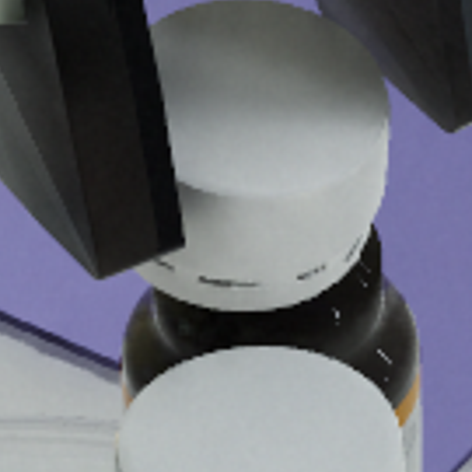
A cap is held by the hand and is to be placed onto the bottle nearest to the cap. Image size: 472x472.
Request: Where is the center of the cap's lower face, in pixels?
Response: x=237, y=212

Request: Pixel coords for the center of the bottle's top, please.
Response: x=266, y=254

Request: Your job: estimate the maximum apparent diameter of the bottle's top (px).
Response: 231

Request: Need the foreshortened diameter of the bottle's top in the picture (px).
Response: 150

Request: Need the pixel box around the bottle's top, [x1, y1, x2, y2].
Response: [151, 180, 381, 330]

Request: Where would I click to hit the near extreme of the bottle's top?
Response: x=269, y=331

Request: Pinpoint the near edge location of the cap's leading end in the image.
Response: x=238, y=313

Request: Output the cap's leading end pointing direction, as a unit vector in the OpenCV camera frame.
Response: [0.04, 0.61, 0.79]

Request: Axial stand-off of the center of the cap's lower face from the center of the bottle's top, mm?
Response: 8 mm

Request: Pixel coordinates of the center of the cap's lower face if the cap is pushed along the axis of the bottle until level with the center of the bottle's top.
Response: x=239, y=284

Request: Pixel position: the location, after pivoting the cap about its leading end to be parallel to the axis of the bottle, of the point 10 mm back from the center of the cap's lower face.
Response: x=233, y=114

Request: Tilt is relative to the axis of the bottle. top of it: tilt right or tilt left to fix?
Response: left

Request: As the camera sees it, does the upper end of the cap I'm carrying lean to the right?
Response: Yes

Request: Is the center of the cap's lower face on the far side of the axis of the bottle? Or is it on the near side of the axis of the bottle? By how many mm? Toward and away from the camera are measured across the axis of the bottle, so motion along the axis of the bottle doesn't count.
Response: 3 mm to the near side

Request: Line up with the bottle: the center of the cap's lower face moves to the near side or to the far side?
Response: far side

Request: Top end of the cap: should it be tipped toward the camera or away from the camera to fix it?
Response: away
